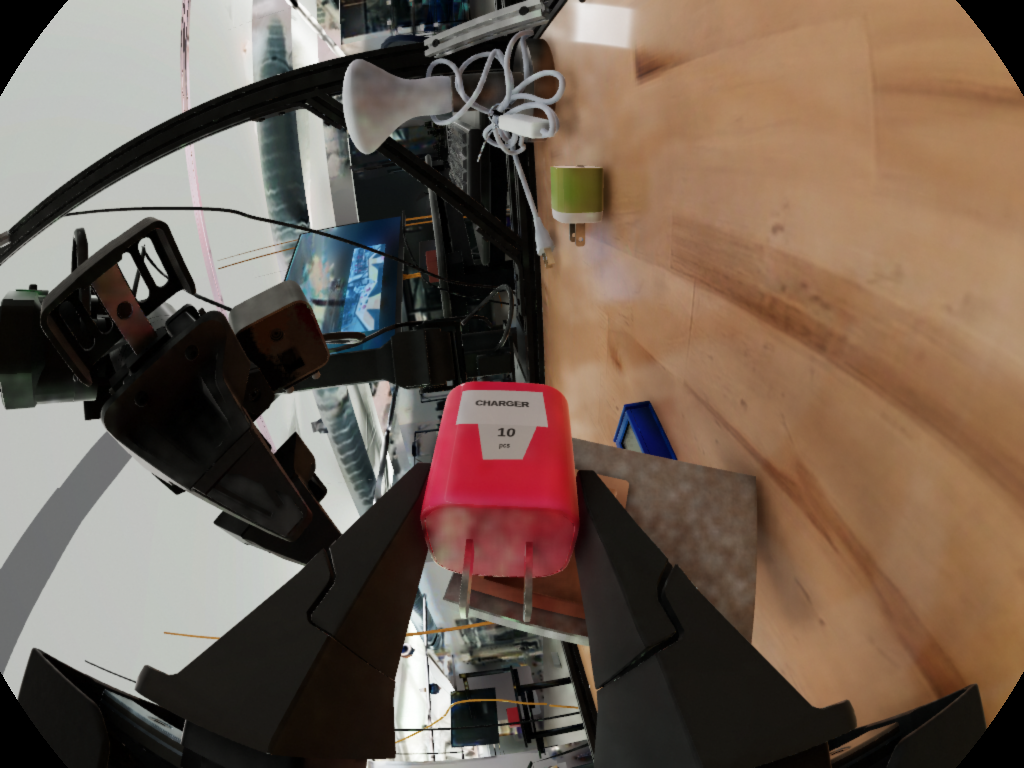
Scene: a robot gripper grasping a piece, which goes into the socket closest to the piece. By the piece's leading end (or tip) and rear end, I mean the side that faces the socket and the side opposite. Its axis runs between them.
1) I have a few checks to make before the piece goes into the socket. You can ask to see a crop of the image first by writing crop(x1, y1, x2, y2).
crop(340, 290, 780, 730)
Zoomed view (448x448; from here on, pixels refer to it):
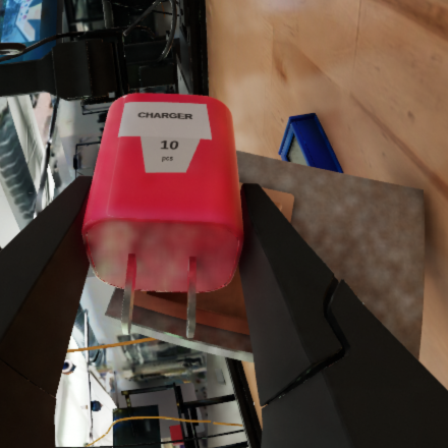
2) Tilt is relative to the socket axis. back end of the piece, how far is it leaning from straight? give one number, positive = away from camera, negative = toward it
+10.7°
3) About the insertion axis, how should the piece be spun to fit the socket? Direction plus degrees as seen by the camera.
CW 14.6°
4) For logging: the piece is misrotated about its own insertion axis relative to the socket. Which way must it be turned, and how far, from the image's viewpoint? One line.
clockwise 14.6 degrees
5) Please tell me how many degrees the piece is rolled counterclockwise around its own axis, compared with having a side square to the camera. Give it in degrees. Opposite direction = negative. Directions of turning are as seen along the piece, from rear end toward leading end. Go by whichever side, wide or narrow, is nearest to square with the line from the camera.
-2.8
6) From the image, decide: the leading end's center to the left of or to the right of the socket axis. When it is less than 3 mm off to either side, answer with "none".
Left
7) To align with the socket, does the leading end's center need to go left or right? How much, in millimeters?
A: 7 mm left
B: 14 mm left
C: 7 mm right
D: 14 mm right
D
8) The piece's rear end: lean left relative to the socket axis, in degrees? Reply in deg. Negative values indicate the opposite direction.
-0.2
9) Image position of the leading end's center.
[166, 230]
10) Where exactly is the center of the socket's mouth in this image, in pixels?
[216, 247]
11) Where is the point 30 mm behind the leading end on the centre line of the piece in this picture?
[166, 157]
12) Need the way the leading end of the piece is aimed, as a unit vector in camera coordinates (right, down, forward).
[-0.01, 0.78, 0.62]
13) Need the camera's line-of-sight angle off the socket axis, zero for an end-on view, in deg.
20.2°
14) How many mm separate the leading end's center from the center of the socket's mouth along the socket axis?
10 mm
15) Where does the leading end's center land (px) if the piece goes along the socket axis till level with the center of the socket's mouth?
[167, 243]
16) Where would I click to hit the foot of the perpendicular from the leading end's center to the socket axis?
[219, 235]
